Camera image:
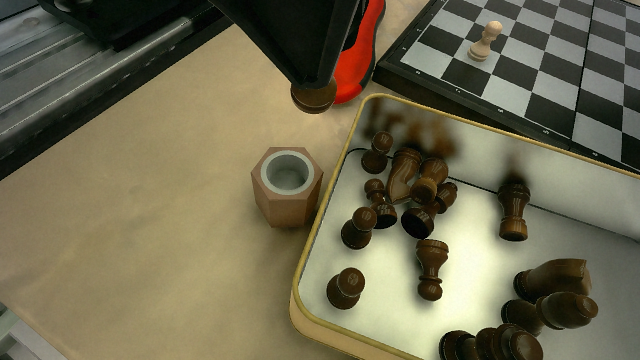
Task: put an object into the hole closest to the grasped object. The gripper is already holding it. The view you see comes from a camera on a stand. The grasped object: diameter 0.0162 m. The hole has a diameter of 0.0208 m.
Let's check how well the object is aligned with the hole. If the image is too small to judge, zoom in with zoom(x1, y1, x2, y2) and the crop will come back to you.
zoom(200, 30, 370, 200)
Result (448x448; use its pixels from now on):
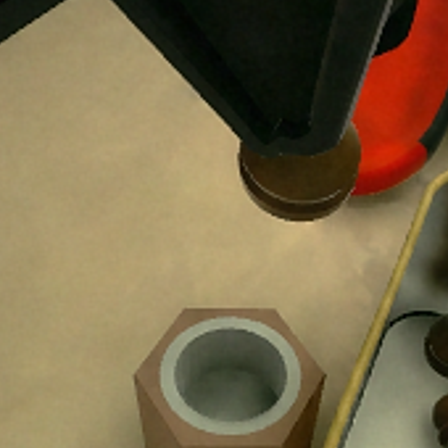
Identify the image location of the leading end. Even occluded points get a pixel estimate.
(296, 175)
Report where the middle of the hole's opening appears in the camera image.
(231, 373)
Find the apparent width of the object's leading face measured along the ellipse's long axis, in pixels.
115 px
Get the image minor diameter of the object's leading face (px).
96 px
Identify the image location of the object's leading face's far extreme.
(299, 128)
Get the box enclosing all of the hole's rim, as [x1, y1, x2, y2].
[174, 328, 286, 421]
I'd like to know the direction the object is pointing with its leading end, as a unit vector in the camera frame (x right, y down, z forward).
[-0.11, 0.33, 0.94]
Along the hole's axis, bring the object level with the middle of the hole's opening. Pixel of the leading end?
(275, 364)
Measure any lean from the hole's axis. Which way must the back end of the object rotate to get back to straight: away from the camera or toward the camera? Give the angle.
Away from the camera, 12.2°
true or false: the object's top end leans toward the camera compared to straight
true
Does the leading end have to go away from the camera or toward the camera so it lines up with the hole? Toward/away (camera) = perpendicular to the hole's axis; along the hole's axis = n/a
Toward
